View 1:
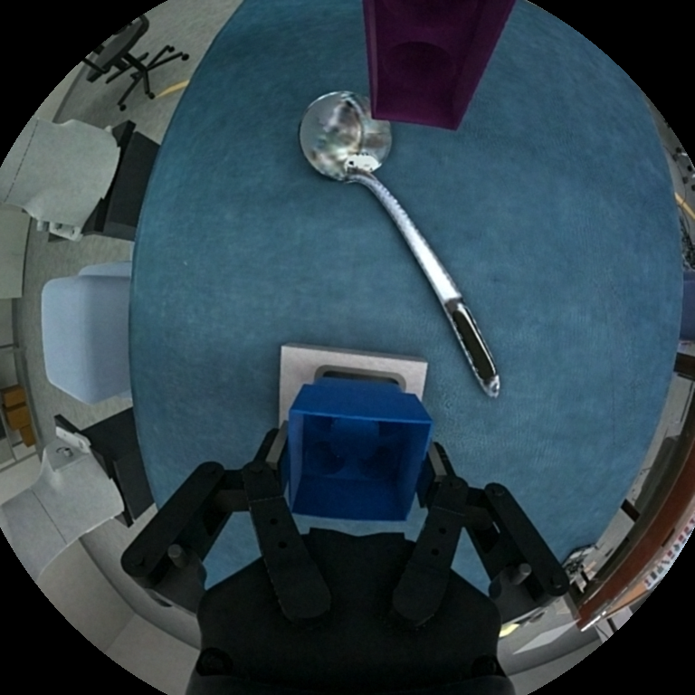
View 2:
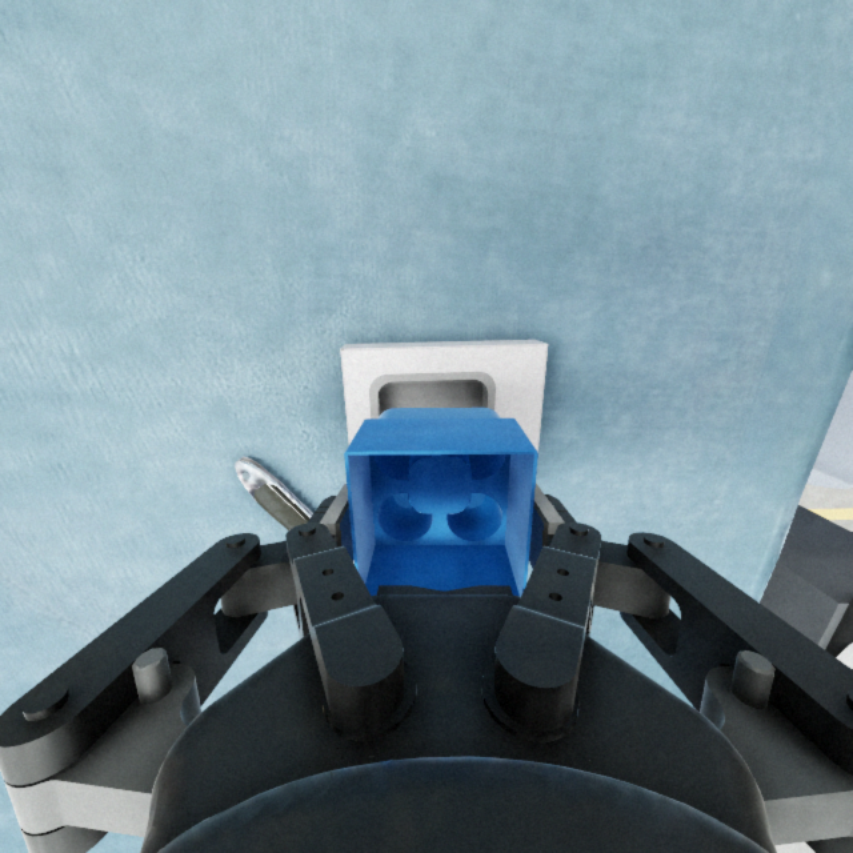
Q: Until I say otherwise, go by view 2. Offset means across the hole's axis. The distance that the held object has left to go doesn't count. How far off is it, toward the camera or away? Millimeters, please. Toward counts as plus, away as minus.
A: -5.1 mm
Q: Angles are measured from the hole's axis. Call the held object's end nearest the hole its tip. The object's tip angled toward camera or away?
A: away
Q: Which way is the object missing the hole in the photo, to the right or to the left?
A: It's missing it to the left.
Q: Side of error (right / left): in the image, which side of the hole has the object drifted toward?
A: Left
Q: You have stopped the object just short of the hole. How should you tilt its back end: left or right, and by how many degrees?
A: Right, 5°
